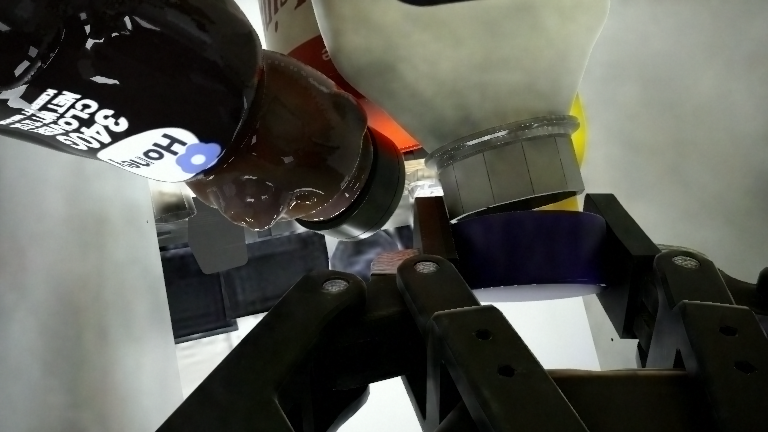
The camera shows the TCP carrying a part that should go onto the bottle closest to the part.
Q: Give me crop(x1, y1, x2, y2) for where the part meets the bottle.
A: crop(370, 100, 640, 370)
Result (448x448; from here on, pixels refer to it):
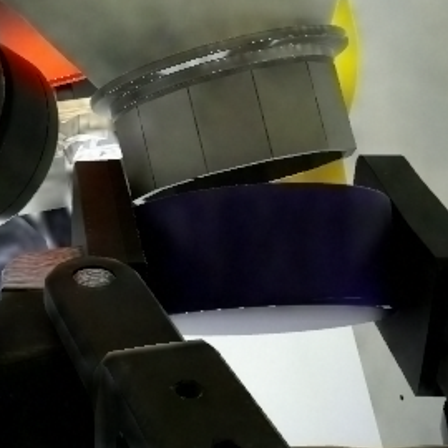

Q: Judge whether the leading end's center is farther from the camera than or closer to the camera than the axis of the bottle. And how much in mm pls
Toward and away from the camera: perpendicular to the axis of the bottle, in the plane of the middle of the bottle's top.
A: Hard to tell from this view: somewhere between 5.0 mm closer and 7.0 mm farther. A closer look or another angle would help.

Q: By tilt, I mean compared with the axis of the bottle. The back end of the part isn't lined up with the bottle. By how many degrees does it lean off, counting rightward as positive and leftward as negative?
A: -9°

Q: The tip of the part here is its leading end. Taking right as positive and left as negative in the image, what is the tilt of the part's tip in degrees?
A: 9°

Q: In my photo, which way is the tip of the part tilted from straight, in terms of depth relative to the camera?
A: Away from the camera

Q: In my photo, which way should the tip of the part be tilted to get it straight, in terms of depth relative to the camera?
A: Toward the camera

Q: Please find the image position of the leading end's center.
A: (249, 211)

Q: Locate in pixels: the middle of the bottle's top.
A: (242, 179)

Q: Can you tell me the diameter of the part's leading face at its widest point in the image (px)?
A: 273 px

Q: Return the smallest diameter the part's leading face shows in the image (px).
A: 56 px

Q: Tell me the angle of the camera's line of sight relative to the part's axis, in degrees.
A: 78°

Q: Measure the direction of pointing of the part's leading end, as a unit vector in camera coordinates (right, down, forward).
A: [-0.02, -0.97, 0.24]

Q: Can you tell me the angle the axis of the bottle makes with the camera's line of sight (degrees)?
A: 84°

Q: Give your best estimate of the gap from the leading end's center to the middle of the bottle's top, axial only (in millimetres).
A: 5.4 mm

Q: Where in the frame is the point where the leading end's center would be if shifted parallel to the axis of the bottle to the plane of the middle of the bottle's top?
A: (240, 177)
